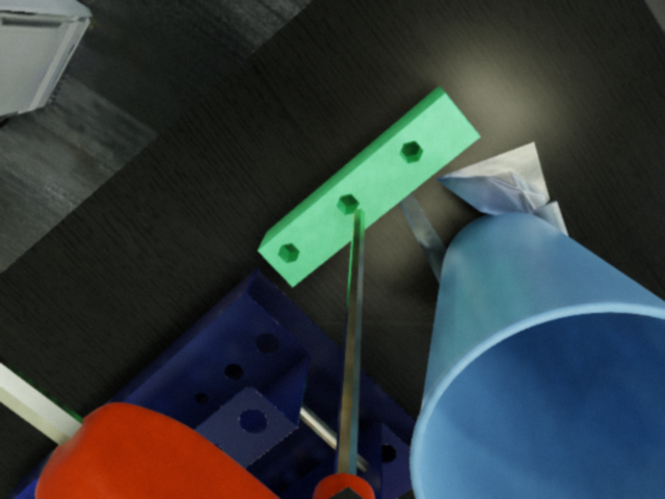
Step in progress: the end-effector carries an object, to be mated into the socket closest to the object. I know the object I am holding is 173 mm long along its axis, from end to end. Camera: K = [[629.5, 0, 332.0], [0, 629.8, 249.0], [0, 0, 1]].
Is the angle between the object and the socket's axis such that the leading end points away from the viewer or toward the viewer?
toward
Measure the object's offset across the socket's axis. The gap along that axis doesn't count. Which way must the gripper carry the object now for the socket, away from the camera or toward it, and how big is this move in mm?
Away from the camera, 1.5 mm.
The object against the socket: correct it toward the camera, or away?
away
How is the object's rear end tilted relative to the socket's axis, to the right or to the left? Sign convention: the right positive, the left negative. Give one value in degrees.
-1
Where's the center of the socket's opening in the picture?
[347, 204]
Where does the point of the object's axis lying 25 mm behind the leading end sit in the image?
[355, 239]
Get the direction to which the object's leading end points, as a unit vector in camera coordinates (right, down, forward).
[0.09, -0.42, 0.90]
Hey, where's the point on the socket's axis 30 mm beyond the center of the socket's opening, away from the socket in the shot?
[344, 228]
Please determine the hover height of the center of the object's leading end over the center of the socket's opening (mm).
14.3 mm
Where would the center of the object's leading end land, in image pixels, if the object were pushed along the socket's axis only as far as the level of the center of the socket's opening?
[360, 202]
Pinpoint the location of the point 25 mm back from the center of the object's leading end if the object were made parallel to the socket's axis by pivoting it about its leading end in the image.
[357, 234]
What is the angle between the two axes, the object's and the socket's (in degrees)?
5 deg
